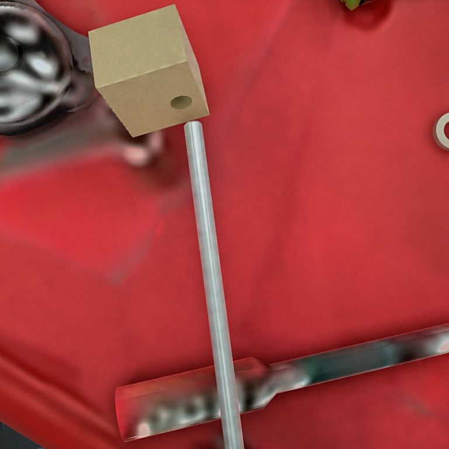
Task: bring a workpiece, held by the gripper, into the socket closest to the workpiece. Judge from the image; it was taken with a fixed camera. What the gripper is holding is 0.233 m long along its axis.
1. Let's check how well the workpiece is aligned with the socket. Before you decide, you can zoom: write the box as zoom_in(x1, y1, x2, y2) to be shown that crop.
zoom_in(120, 60, 240, 180)
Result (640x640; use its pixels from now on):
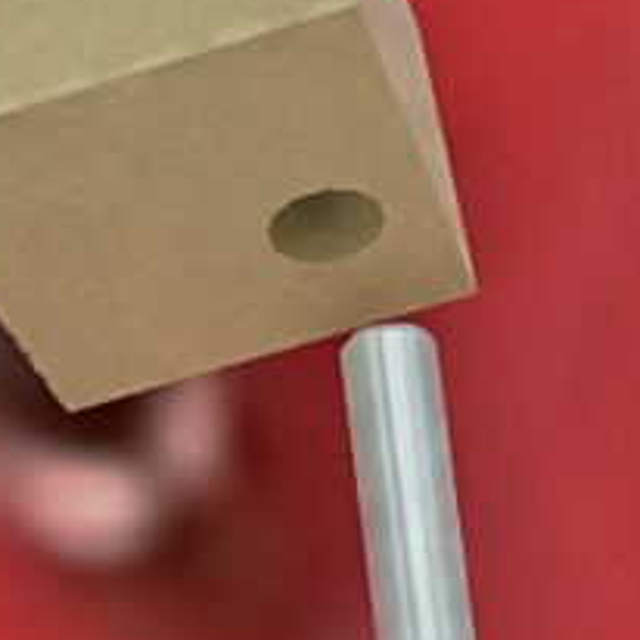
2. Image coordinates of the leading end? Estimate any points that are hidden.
(386, 334)
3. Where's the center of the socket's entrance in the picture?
(326, 226)
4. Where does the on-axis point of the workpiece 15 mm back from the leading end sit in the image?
(411, 536)
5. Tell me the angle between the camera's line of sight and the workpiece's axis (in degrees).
73.2°
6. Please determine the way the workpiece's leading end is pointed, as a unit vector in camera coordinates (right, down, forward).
[-0.13, -0.99, 0.09]
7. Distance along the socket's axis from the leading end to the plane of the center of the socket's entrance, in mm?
9.7 mm
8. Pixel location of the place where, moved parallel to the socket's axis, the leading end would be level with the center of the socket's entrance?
(363, 225)
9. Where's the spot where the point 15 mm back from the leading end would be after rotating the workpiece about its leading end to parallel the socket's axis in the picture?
(423, 511)
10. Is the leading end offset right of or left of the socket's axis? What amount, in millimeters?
right, 2.7 mm
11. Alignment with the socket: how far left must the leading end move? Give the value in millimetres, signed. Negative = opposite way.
2.7
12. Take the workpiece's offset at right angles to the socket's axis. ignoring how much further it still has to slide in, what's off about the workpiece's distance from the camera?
it's too far
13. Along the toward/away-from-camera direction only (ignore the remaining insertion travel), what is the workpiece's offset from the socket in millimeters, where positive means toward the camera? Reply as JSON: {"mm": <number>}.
{"mm": -0.8}
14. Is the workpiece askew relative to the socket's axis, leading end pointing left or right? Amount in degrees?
right, 4.6°
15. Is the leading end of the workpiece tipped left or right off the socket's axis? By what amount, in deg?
right, 4.6°
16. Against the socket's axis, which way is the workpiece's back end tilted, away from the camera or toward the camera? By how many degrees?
away, 16.9°
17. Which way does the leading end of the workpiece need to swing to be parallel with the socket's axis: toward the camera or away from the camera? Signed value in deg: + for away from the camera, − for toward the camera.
16.9
